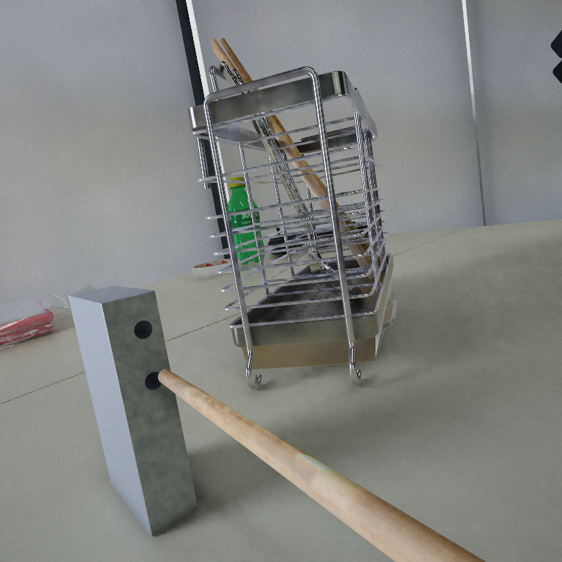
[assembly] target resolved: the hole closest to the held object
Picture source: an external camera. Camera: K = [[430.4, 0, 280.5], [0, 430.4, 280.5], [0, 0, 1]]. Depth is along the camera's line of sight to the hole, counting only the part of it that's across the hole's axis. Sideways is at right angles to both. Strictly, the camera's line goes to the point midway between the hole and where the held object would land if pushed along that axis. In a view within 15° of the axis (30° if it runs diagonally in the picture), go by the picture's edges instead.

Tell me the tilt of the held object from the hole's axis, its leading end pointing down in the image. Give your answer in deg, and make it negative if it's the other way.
-4

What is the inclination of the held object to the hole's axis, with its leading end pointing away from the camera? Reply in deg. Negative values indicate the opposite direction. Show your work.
If it were straight, the held object would be seen about 26° from end-on
It's seen about 33° from end-on
Its back end leans 33 - 26 = 7° away from the camera, so its leading end points toward the camera
Answer: -7

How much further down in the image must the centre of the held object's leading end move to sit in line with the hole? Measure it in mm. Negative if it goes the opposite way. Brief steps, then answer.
Leading end at (164, 375), hole at (153, 380)
Gap along the axis ≈ 5.3 mm
Pushed straight in, it lands at (157, 372)
Its miss has a component of 9.3 px up in the image
Scale that way ≈ 3.4 px/mm
Offset = 9.3 / 3.4 = 2.7 mm
Answer: 2.7
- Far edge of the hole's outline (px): (161, 384)
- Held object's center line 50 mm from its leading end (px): (269, 446)
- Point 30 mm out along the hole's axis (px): (198, 405)
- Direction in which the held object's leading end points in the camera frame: [-0.65, -0.14, 0.74]
